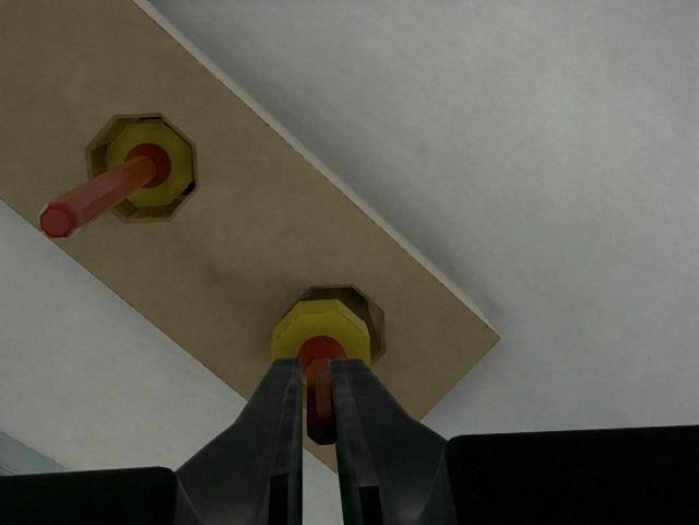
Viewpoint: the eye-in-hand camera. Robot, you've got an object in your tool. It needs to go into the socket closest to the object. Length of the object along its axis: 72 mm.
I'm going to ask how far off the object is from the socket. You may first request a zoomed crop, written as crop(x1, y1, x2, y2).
crop(190, 190, 450, 450)
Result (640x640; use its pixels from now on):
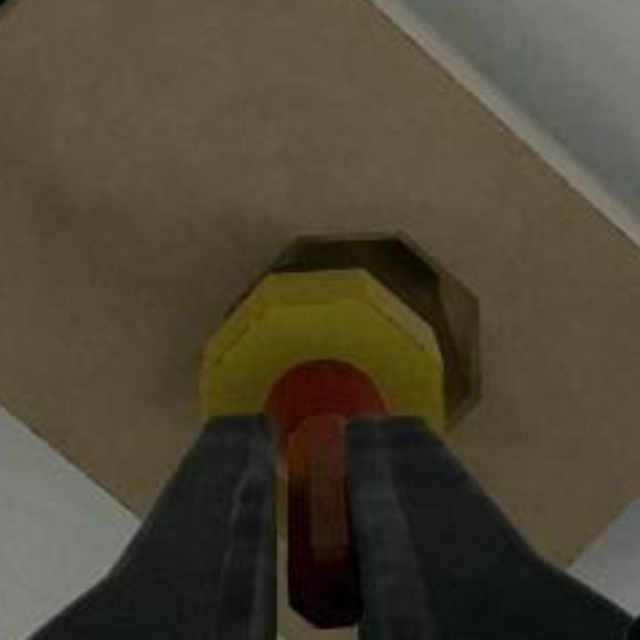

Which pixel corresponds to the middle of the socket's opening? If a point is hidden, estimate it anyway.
(354, 356)

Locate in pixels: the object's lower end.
(320, 338)

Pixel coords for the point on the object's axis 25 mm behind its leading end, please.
(323, 405)

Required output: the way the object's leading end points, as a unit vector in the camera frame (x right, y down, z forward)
[-0.05, -0.16, 0.99]

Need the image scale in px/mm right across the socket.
9.7

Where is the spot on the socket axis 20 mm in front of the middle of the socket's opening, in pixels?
(365, 422)

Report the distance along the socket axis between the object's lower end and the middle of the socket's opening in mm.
2 mm

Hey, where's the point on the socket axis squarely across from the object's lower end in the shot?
(355, 363)

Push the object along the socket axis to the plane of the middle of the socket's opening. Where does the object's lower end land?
(319, 331)

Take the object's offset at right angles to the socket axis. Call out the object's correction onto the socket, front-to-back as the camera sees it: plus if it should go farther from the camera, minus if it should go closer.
+3 mm

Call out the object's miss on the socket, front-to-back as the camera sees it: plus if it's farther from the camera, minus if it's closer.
-3 mm

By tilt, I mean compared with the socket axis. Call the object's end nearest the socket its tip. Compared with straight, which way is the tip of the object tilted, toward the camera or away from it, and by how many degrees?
Away from the camera, 4°

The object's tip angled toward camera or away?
away
